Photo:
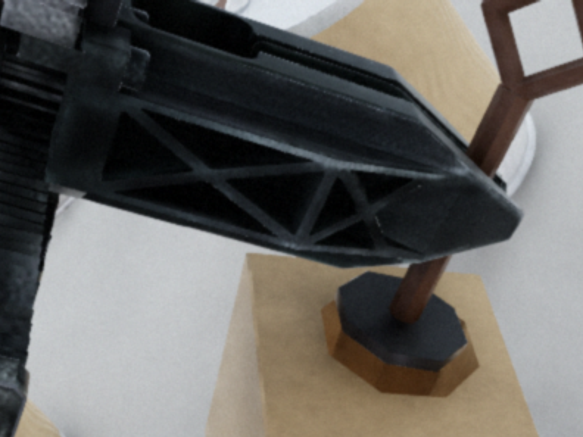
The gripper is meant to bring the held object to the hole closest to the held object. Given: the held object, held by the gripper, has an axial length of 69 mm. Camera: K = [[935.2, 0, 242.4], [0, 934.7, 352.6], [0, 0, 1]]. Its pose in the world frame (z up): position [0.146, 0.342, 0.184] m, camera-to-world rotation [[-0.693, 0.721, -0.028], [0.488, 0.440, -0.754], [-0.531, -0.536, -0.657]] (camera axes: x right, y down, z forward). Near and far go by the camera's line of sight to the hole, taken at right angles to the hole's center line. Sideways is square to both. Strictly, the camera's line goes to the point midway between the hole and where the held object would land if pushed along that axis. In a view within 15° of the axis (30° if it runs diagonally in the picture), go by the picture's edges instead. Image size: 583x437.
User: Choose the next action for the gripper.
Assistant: Swing the held object's tail end 4.0° to the left and 6.4° toward the viewer, pivoting on its leading end. Then guide it straight in.

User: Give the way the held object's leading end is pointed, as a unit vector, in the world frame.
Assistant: [0.70, -0.29, -0.65]

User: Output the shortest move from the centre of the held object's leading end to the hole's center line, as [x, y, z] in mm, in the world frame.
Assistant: [-1.8, -0.3, -1.3]
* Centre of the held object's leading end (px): x=397, y=325
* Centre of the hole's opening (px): x=399, y=337
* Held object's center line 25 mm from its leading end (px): x=453, y=216
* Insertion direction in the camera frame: [-0.18, 0.69, 0.70]
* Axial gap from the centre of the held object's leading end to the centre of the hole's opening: 4.1 mm
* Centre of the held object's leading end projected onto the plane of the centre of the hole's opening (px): x=391, y=341
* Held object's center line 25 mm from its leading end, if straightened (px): x=440, y=220
